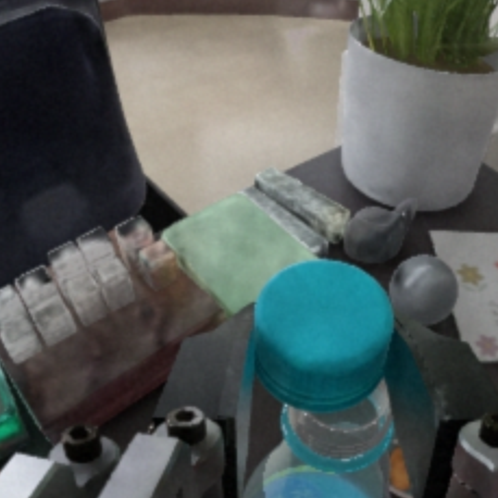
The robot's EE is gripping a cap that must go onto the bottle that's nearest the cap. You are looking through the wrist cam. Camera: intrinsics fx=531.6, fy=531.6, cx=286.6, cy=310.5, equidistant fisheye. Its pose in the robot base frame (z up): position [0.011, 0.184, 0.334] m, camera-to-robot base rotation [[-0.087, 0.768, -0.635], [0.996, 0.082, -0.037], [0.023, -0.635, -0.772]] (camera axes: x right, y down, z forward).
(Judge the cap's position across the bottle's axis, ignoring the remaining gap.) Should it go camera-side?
Yes.
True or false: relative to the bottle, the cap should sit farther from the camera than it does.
False
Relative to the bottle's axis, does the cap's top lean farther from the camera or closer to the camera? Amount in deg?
closer, 3°
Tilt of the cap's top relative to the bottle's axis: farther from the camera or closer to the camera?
closer
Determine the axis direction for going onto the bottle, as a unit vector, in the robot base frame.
[0.00, 0.00, -1.00]
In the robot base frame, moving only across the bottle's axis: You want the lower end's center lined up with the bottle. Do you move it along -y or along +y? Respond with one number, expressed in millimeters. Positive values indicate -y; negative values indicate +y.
-6.7
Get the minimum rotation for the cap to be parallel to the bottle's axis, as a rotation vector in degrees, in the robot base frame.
[0, -3, 0]
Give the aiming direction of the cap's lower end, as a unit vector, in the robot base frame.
[-0.06, 0.00, -1.00]
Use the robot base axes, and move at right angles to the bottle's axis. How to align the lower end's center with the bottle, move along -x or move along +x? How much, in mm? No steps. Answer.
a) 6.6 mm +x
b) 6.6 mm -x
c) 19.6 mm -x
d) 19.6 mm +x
a
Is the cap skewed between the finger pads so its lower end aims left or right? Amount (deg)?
0°
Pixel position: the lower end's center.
(319, 352)
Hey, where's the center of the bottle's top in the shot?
(344, 389)
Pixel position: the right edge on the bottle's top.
(394, 397)
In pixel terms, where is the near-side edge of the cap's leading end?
(308, 412)
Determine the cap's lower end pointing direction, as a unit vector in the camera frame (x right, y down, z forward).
[-0.02, 0.59, 0.81]
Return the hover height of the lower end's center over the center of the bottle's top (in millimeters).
5.2 mm
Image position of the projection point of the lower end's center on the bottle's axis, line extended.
(347, 377)
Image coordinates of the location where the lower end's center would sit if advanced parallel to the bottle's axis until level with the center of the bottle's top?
(318, 364)
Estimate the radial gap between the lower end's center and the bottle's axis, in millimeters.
9.4 mm
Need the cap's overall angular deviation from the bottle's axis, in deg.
3°
